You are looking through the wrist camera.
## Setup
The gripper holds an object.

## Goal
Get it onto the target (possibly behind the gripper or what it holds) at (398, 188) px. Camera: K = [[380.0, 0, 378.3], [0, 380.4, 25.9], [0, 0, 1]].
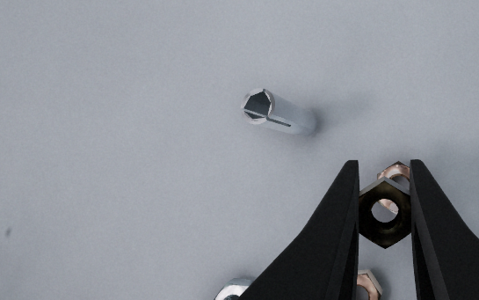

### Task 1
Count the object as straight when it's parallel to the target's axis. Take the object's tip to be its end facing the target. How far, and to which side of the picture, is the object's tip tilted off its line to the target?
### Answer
6° to the left
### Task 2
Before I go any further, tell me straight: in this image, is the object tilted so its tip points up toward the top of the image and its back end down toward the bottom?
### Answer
Yes
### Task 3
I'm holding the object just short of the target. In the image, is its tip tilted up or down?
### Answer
Up
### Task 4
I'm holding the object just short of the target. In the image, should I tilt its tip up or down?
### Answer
Down
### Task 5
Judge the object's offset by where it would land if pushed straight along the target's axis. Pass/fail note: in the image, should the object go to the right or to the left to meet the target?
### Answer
To the right
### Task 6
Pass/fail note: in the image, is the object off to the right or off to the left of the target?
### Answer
Off to the left
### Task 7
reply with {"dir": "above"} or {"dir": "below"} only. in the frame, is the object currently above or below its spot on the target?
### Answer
{"dir": "below"}
